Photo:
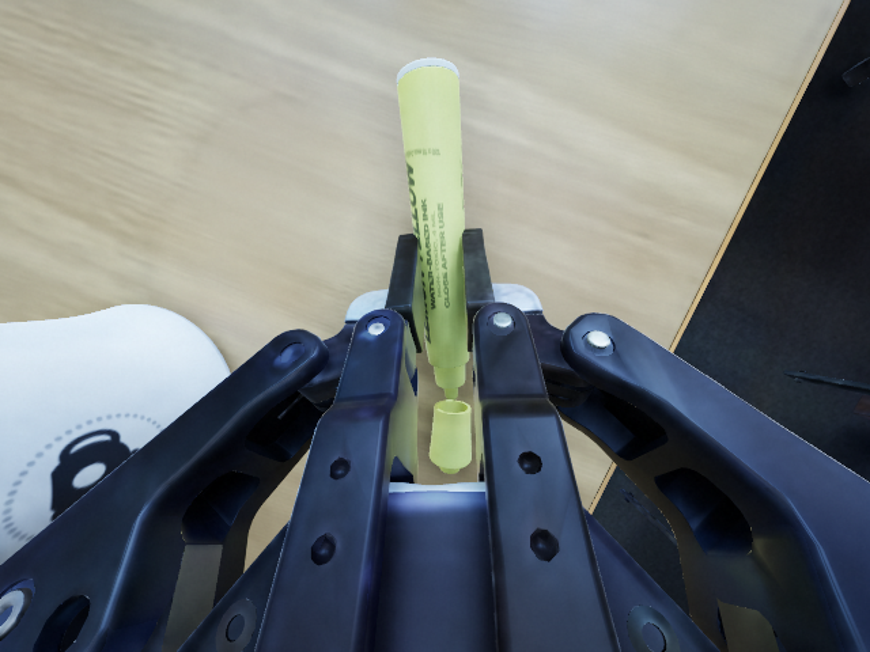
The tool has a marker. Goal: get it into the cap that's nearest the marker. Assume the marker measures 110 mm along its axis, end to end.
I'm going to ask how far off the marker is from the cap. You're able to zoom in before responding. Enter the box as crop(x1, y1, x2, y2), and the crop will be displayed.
crop(370, 330, 510, 470)
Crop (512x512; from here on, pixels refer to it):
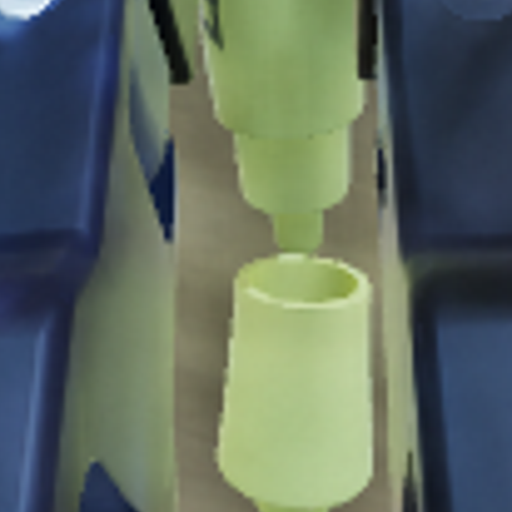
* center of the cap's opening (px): (302, 279)
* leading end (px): (300, 256)
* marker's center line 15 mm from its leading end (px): (291, 140)
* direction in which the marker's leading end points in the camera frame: [0.08, 0.95, 0.31]
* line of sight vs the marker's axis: 56.2°
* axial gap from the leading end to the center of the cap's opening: 4 mm
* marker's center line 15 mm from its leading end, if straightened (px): (306, 129)
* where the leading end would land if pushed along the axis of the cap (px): (299, 289)

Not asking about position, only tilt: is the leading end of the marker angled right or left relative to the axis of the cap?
right

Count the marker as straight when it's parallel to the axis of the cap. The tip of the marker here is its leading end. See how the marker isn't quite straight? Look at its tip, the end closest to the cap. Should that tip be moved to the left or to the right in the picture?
Left

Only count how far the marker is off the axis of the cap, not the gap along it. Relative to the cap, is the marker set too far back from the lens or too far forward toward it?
Too far forward toward the lens, 3 mm.

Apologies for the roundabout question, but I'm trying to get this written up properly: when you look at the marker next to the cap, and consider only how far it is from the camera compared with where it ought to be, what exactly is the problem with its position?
It's too close to the camera

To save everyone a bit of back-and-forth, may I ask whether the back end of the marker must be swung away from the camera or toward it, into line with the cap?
Away

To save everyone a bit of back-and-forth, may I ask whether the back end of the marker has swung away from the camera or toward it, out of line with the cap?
Toward
